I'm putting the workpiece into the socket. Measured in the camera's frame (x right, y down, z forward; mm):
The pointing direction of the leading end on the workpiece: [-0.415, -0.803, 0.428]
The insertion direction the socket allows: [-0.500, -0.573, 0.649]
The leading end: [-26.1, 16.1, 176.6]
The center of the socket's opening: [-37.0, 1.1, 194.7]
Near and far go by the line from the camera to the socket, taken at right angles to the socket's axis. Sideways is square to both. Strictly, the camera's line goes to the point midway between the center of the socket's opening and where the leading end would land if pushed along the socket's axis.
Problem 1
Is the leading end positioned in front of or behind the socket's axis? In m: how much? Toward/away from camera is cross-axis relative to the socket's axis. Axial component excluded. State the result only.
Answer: In front, 0.0014 m
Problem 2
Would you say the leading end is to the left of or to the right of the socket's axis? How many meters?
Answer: Left, 0.0019 m
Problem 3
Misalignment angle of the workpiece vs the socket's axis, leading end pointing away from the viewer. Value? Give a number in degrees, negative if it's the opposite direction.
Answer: -17
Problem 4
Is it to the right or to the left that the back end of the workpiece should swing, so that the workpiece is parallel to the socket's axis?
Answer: Right
